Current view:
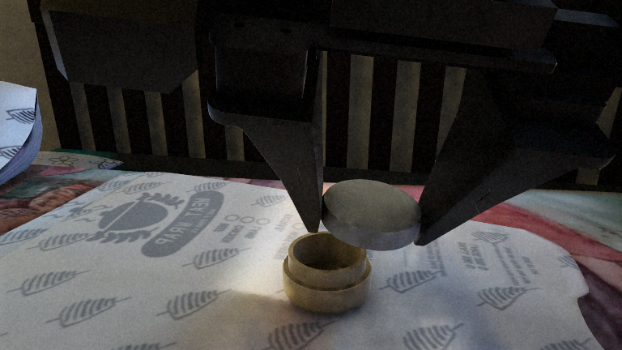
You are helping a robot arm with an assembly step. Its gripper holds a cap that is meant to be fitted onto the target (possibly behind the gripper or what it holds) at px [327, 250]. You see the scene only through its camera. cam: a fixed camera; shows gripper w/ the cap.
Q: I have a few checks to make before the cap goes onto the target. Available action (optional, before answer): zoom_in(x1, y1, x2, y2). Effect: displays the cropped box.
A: zoom_in(250, 80, 520, 350)
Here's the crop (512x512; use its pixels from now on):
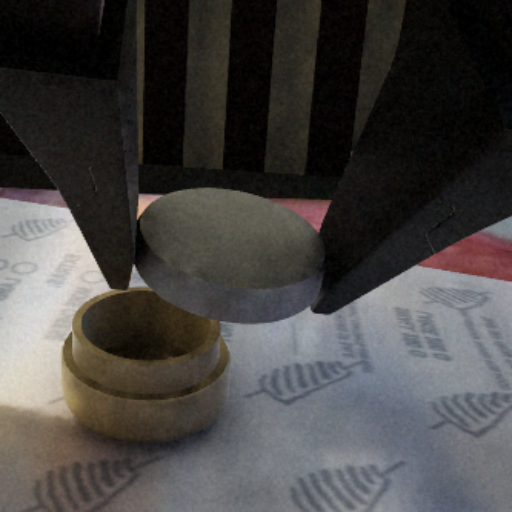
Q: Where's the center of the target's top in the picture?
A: [146, 323]
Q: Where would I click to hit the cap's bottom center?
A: [225, 266]
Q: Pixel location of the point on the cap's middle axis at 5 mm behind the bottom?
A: [229, 246]
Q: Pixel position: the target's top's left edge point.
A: [72, 319]
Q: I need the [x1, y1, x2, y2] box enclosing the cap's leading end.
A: [132, 217, 319, 325]
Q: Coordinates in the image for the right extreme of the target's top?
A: [221, 327]
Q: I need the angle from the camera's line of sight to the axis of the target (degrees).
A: 58.3°
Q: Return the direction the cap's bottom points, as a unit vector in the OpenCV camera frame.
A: [-0.11, 0.87, 0.47]
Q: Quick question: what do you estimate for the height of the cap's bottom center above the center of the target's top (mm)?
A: 19 mm
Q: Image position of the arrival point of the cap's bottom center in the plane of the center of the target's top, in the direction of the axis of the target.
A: [220, 343]
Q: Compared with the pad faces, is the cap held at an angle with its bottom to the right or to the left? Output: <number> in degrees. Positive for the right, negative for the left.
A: +0.2
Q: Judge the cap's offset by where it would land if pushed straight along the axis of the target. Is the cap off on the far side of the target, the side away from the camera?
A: No
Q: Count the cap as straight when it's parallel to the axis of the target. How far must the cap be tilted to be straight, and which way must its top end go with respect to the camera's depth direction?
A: 5.6 degrees, top end away from the camera
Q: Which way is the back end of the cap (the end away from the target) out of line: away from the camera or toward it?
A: Toward it
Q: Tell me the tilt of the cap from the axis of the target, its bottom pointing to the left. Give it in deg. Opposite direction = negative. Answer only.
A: +6.4
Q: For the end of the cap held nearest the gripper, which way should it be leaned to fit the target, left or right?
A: left
